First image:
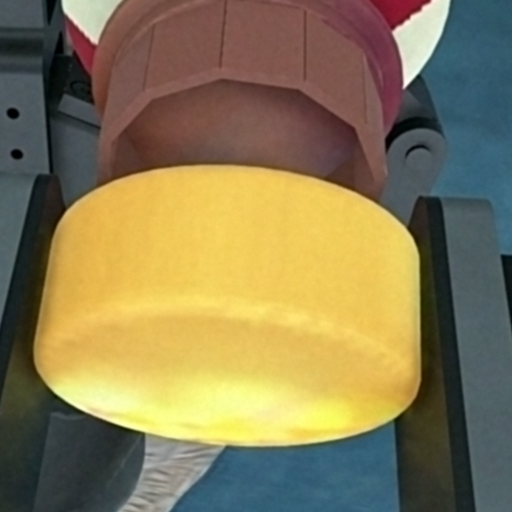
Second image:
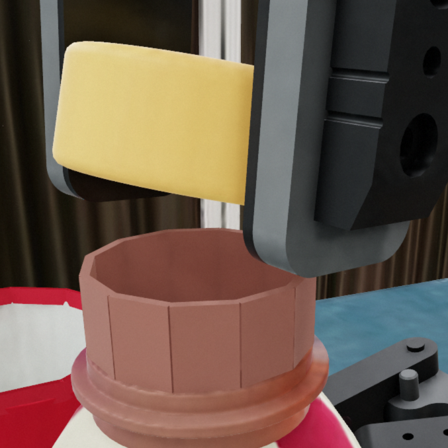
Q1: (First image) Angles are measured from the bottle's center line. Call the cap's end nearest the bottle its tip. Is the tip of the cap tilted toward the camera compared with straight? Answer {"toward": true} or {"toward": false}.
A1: {"toward": true}
